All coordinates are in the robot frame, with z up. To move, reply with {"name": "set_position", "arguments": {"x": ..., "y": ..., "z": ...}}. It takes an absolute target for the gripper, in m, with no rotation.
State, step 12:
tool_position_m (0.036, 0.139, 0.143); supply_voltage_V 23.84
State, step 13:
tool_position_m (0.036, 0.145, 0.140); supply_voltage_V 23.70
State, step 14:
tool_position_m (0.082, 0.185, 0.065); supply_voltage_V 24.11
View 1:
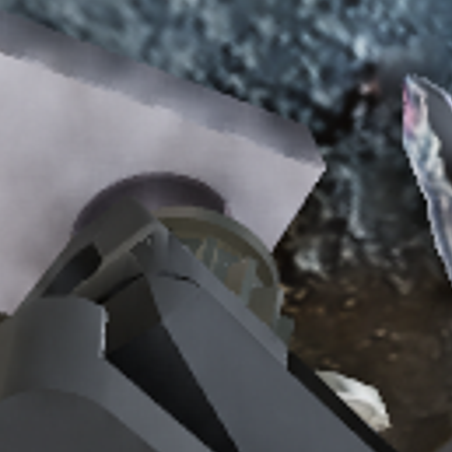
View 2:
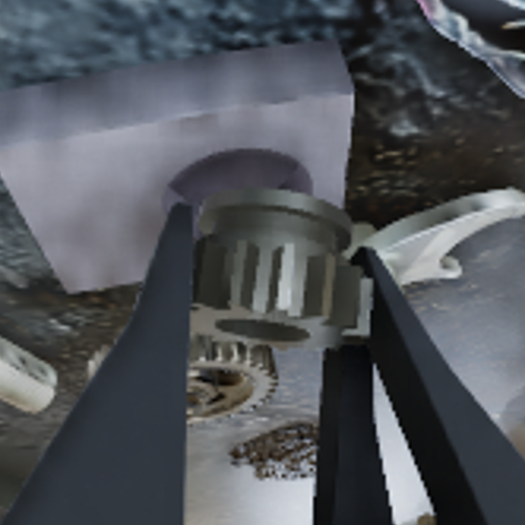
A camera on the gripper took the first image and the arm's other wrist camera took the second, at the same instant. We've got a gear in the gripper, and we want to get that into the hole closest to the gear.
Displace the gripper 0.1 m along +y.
{"name": "set_position", "arguments": {"x": 0.082, "y": 0.285, "z": 0.065}}
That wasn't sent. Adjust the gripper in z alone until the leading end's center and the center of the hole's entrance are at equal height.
{"name": "set_position", "arguments": {"x": 0.082, "y": 0.185, "z": 0.057}}
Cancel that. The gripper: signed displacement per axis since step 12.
(0.046, 0.046, -0.078)
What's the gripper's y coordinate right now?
0.185
